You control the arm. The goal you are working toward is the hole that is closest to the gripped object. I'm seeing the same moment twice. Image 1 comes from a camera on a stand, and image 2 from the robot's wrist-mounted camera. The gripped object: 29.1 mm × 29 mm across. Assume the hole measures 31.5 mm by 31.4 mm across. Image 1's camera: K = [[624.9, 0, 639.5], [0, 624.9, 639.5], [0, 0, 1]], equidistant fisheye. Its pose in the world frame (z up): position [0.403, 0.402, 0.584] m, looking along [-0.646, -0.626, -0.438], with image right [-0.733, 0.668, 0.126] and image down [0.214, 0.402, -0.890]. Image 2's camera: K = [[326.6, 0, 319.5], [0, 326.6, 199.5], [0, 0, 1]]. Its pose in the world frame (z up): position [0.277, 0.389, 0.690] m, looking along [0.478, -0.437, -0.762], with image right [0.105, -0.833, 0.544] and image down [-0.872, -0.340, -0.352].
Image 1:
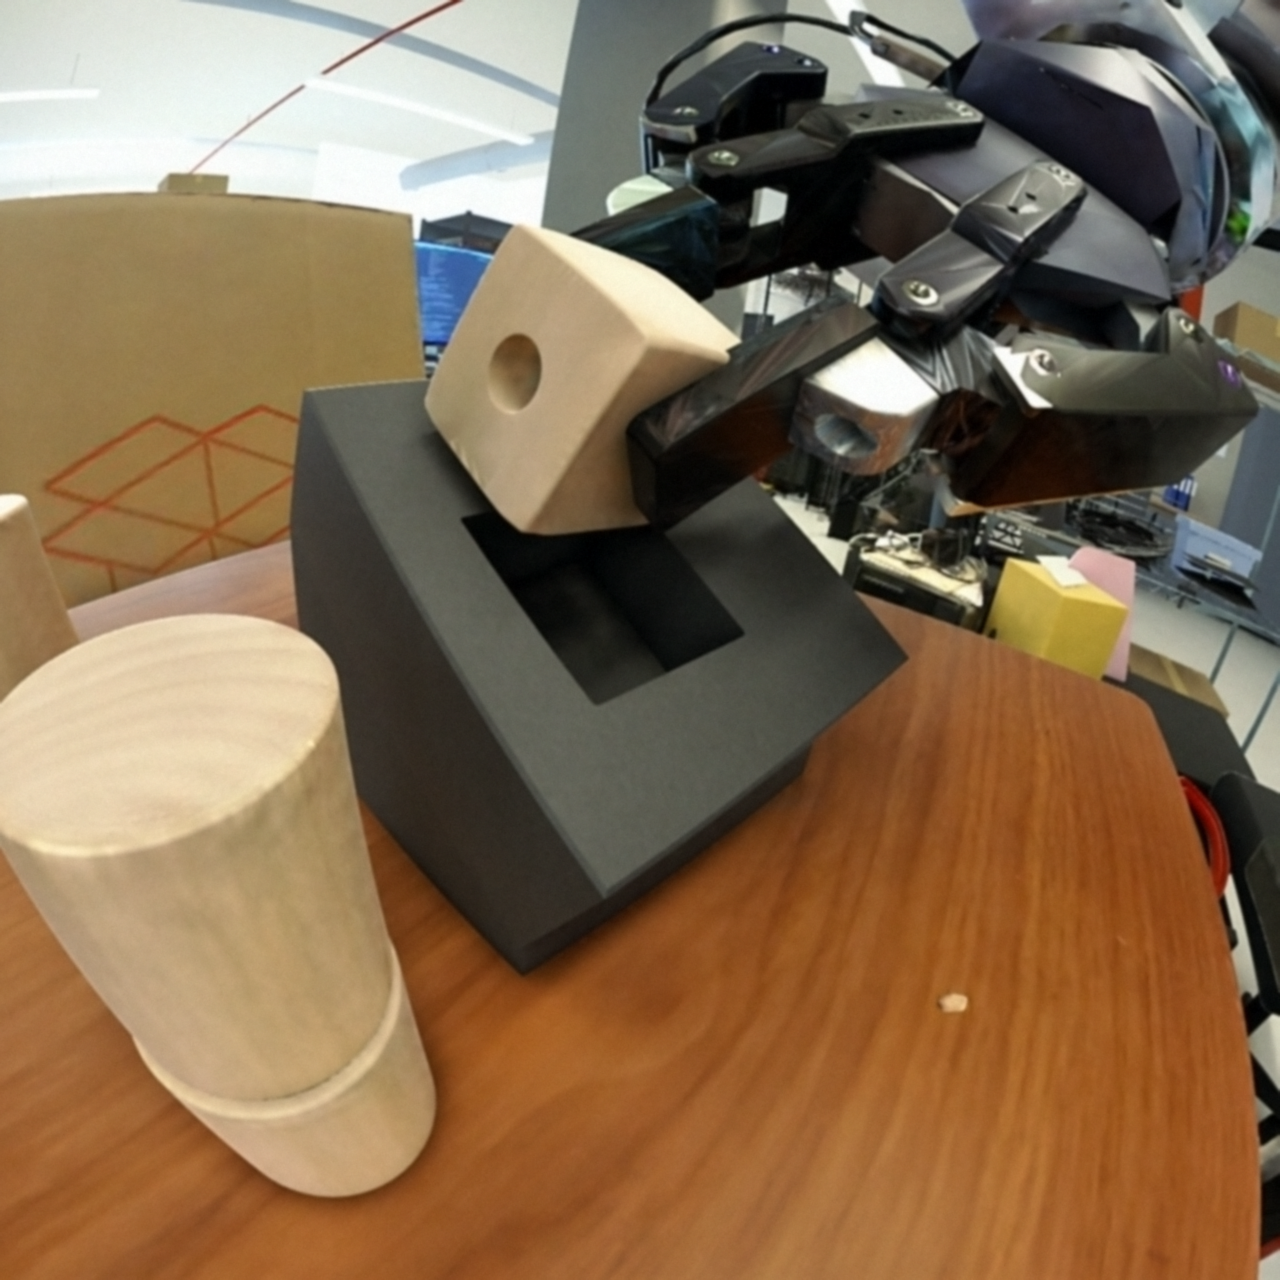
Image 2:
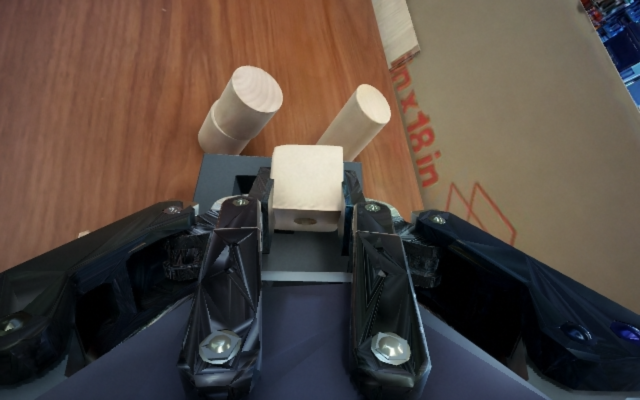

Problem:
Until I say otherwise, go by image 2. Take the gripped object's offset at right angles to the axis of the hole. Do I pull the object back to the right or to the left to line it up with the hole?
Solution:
left
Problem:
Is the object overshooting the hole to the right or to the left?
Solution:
right
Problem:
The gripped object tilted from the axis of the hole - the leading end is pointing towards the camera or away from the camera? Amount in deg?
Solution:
away, 7 deg
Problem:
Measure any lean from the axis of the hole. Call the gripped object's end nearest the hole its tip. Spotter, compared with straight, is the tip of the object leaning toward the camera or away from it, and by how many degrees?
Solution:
Away from the camera, 7°
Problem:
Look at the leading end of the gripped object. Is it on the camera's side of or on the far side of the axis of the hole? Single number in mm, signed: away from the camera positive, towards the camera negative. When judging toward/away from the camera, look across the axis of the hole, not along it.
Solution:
-2.8
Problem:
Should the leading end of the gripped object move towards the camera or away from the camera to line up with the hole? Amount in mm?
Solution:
away, 2.8 mm
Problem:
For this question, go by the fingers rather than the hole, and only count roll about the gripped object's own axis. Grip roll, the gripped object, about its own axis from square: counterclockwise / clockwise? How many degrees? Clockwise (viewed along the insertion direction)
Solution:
clockwise, 1 deg
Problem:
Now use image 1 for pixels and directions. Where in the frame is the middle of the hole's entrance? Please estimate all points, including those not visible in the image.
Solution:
[610, 578]
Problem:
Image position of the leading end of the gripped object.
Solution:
[541, 465]
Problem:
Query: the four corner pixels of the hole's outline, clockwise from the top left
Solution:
[459, 517], [625, 487], [747, 634], [589, 709]
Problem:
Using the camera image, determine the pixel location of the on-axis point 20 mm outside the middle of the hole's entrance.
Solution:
[680, 469]
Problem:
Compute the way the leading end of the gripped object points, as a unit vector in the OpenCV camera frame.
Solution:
[-0.52, 0.61, 0.60]
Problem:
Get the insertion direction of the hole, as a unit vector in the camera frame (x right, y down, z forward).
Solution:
[-0.44, 0.58, 0.69]
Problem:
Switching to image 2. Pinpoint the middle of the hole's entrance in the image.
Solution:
[263, 202]
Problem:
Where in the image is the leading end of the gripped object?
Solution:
[305, 202]
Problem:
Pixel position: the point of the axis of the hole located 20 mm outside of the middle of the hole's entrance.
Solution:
[259, 180]
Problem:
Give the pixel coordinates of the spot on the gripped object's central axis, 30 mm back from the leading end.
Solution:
[307, 175]
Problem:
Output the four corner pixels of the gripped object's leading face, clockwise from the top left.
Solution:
[277, 173], [336, 176], [335, 232], [273, 230]
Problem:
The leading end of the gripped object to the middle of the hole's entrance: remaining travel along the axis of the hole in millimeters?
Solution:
2.7 mm
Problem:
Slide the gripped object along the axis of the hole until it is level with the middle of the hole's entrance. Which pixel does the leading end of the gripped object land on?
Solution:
[305, 204]
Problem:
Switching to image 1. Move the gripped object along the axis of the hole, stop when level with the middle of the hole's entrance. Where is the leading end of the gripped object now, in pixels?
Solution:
[535, 479]
